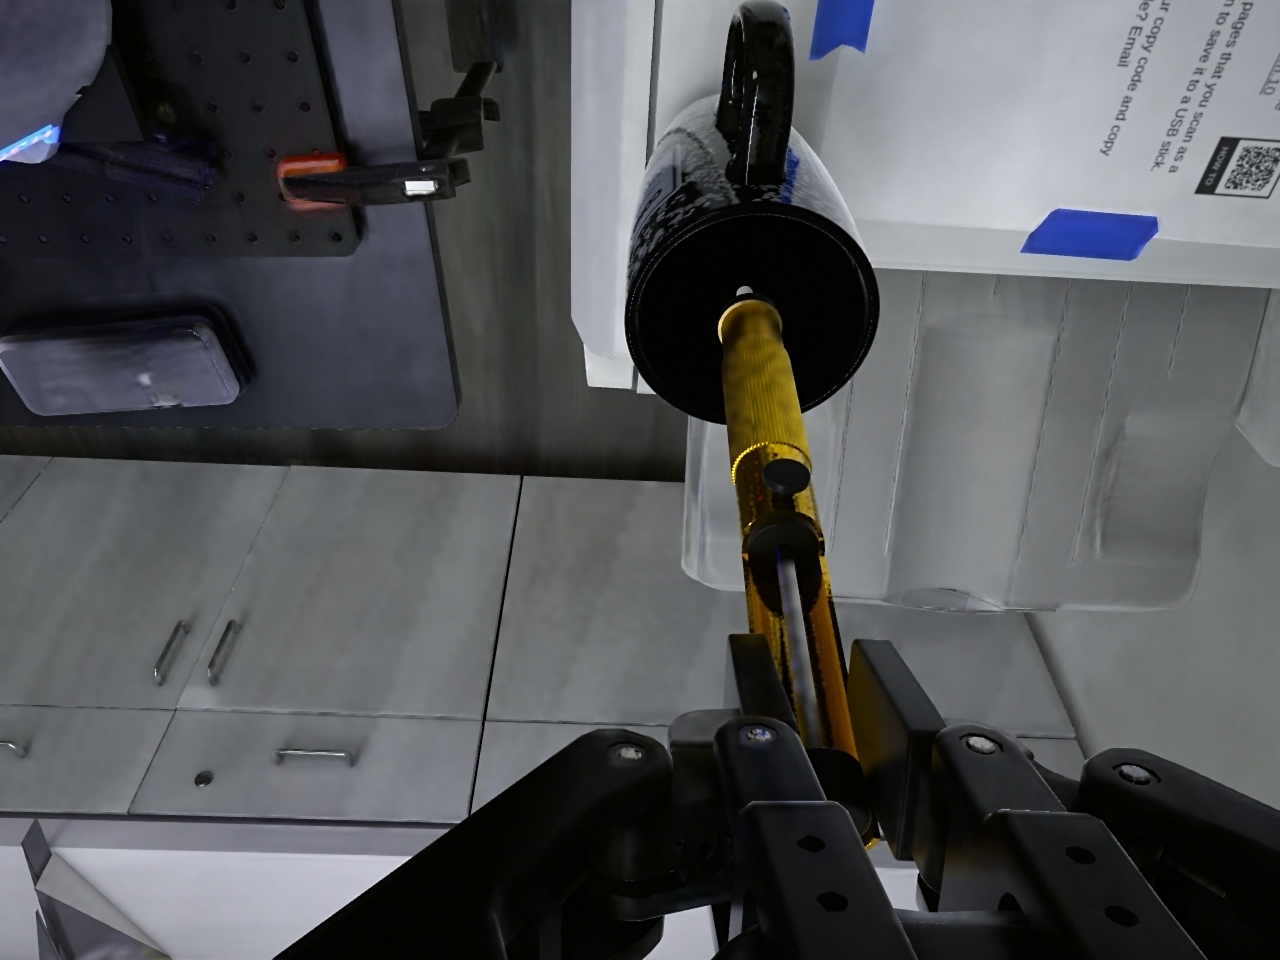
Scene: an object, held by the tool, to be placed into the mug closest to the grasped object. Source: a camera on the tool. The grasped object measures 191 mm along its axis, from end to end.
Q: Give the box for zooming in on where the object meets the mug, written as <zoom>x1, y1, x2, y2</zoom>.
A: <zoom>480, 40, 1080, 640</zoom>
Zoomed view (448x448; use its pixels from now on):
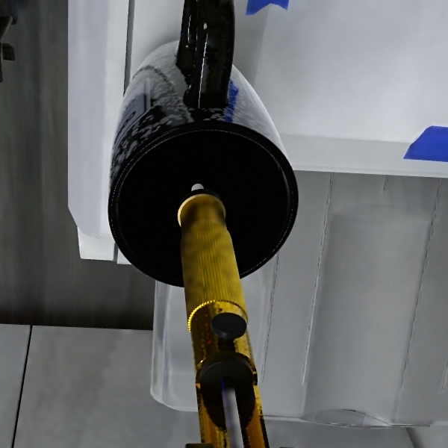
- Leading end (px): x=197, y=188
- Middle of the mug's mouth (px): x=202, y=213
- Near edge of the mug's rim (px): x=189, y=132
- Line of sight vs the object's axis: 28°
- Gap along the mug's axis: 2.0 mm
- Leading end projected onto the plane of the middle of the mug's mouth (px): x=197, y=186

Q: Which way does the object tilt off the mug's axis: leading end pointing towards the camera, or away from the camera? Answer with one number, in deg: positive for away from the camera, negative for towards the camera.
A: 1

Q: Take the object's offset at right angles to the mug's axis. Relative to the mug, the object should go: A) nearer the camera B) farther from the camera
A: B

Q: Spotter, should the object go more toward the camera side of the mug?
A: No
